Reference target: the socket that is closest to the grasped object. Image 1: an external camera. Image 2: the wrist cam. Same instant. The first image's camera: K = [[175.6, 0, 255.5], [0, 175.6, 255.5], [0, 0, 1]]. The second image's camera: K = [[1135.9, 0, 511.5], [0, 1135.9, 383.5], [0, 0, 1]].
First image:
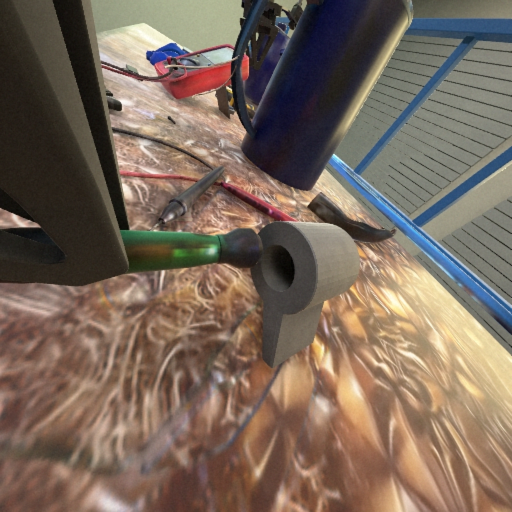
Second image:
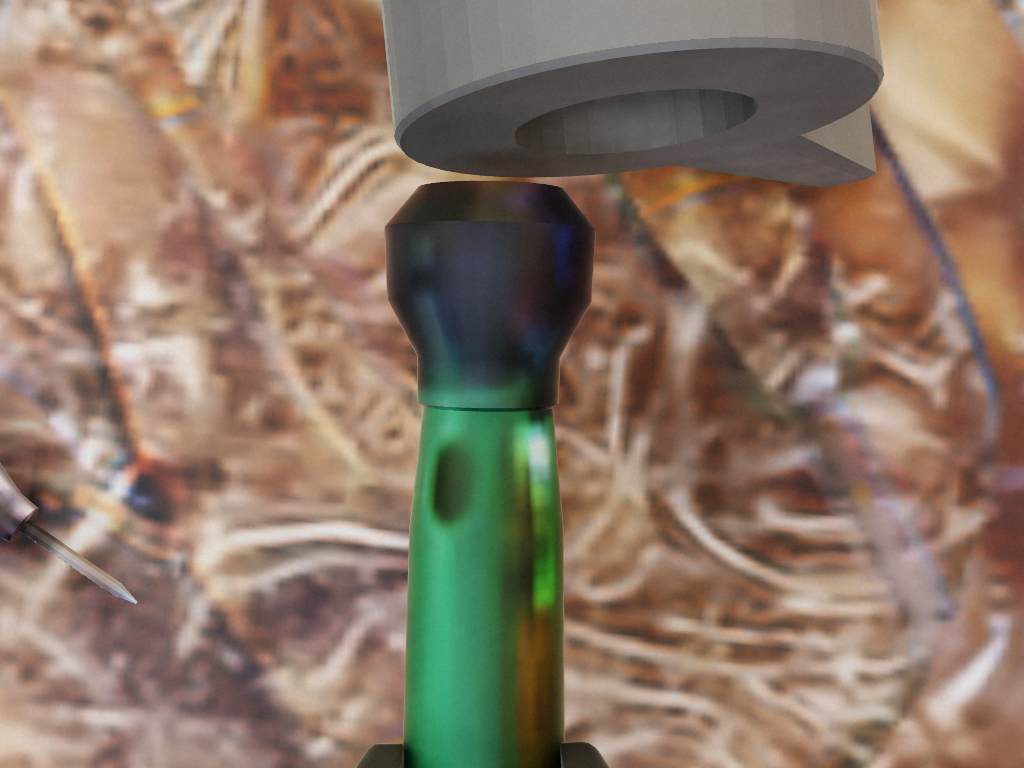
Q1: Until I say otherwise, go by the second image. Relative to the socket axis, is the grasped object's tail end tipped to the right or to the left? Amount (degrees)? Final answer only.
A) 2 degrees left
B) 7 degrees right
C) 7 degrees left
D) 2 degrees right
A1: C
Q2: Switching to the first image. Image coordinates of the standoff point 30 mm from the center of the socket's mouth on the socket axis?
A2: (217, 278)
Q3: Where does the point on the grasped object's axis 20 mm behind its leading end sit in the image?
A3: (215, 249)
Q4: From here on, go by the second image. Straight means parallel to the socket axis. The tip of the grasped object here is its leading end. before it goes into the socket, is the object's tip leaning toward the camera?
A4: yes
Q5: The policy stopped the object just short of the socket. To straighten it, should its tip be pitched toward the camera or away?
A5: Its tip should be pitched away from the camera.
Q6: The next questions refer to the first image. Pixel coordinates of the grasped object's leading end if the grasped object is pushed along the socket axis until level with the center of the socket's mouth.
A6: (262, 247)
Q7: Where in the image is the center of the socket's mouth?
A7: (276, 268)
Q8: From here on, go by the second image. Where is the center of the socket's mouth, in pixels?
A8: (634, 124)
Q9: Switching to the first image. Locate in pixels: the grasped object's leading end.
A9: (255, 247)
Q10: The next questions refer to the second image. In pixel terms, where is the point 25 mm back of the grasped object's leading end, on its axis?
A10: (487, 460)
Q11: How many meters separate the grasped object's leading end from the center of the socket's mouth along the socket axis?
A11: 0.004 m
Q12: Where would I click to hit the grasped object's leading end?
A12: (490, 188)
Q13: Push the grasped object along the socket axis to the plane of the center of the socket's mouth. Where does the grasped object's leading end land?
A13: (486, 140)
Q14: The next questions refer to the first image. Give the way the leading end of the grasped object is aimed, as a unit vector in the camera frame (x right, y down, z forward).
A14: [0.87, -0.05, 0.49]
